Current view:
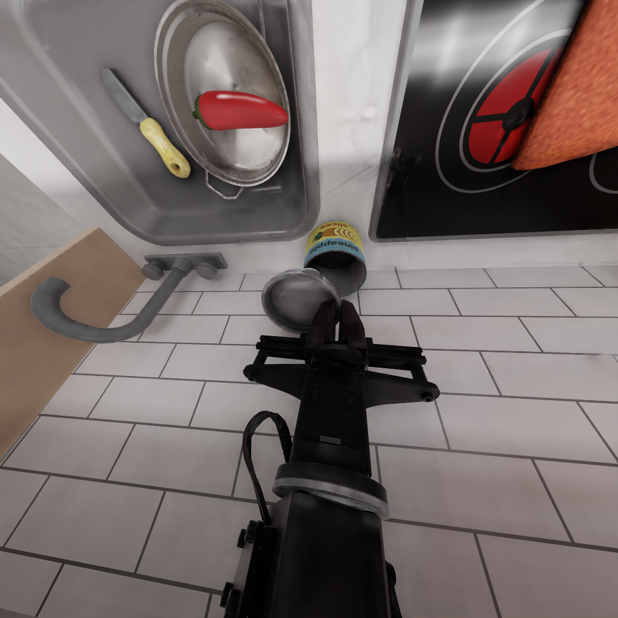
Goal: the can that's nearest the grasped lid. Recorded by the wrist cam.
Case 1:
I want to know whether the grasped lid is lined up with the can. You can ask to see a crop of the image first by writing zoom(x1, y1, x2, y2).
zoom(240, 190, 420, 370)
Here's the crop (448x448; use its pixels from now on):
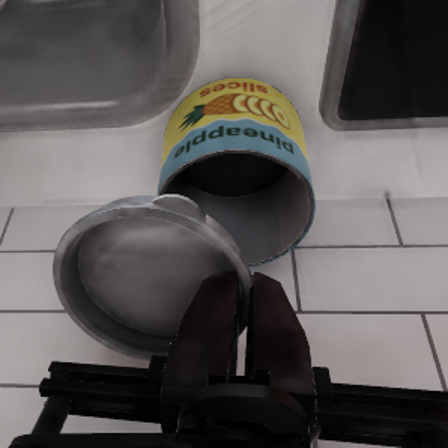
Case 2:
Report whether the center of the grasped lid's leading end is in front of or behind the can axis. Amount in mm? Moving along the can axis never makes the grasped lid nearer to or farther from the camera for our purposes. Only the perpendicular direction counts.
in front, 9.8 mm
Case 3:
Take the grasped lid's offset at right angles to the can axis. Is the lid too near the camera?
Yes
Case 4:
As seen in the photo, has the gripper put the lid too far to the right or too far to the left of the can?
It has put it too far to the left.
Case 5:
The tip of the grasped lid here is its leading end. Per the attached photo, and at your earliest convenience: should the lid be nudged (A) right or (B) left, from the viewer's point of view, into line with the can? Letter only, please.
A
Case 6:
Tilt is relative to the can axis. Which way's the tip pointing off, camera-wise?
Away from the camera.
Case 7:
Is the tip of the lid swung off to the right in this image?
Yes.
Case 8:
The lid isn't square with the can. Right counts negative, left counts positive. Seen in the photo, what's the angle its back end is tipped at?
6°
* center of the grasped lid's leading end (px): (157,273)
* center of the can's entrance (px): (232,217)
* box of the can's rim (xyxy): [159, 153, 310, 266]
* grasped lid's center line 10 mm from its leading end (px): (151,292)
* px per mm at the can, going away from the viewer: 1.9
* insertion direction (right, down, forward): [0.08, -0.80, 0.60]
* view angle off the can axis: 43°
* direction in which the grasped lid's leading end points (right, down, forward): [0.17, -0.66, 0.73]
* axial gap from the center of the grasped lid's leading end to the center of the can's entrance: 39.7 mm
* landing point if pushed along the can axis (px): (167,194)
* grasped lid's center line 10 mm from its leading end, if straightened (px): (154,296)
